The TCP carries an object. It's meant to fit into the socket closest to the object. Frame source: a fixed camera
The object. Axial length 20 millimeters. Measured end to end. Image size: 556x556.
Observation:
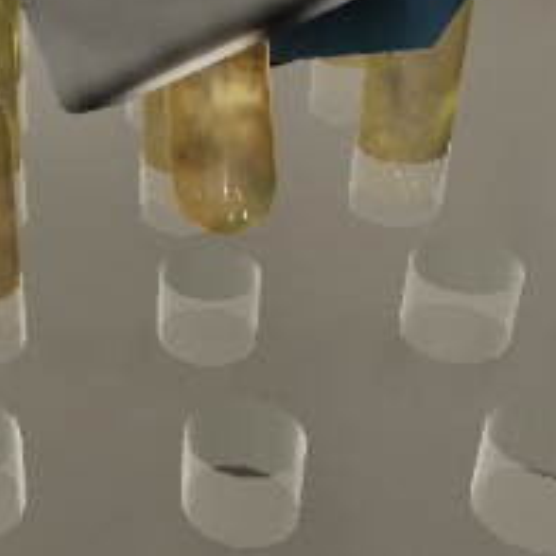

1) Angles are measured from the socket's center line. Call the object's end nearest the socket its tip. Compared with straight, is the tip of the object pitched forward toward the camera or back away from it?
The tip is pitched forward toward the camera.

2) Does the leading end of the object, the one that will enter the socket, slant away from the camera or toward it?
toward

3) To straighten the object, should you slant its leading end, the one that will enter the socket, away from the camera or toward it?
away

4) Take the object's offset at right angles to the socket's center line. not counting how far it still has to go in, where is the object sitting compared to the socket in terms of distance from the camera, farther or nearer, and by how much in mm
nearer, 1.4 mm

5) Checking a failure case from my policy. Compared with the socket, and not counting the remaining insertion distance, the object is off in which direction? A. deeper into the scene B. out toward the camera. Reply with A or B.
B

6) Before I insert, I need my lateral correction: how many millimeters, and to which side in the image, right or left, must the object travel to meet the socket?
1.0 mm, left

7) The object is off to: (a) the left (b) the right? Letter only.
b

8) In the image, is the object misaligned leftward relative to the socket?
No

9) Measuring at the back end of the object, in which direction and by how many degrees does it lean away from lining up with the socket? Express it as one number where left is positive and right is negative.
+7°

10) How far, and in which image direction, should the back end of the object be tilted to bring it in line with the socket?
7° to the right

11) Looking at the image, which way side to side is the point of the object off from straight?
Right
